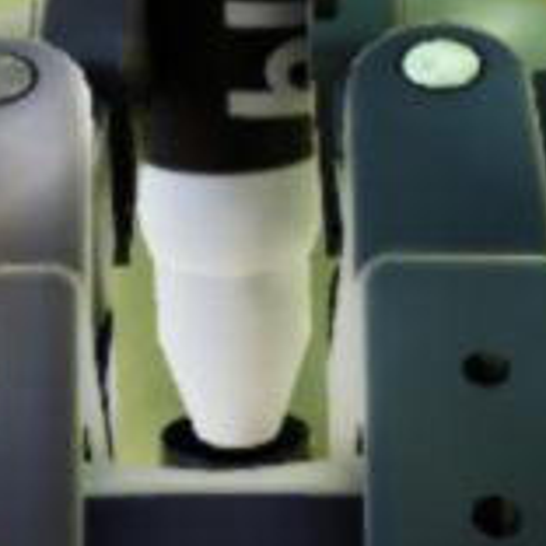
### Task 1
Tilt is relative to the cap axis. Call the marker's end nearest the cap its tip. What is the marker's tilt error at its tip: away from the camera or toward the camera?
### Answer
The tip is off by 5° away from the camera.
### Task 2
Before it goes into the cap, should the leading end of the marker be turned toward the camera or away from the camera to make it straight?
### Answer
toward
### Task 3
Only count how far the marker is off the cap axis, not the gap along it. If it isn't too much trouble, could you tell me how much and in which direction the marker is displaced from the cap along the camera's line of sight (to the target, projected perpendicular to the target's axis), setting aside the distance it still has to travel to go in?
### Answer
1.6 mm toward the camera
